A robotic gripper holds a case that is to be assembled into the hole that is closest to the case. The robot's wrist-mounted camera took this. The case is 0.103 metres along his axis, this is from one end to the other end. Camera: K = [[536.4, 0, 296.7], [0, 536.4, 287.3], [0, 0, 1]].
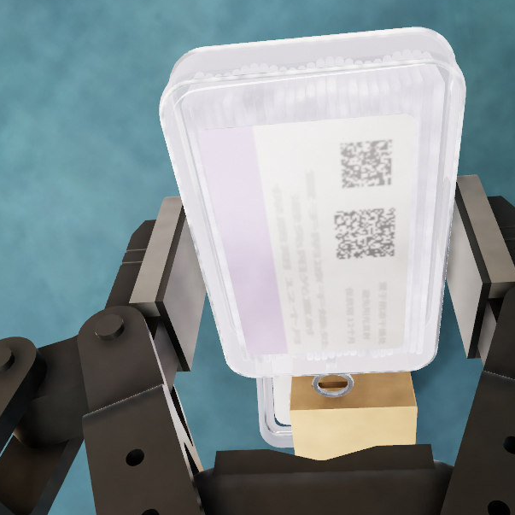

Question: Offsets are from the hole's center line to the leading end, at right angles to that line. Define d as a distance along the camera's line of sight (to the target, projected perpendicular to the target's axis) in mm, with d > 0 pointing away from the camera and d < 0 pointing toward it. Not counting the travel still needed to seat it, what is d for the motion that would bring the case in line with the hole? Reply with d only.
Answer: 6.2

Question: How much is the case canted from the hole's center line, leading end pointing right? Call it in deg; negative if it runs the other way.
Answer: 1

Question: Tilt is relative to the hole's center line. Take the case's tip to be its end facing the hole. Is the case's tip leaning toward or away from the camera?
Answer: It's leaning away from the camera.
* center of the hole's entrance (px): (332, 384)
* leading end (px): (334, 396)
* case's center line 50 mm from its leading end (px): (323, 272)
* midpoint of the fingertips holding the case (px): (320, 222)
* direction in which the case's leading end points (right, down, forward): [0.10, 0.75, 0.65]
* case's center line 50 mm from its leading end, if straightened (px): (324, 259)
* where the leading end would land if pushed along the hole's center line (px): (334, 398)
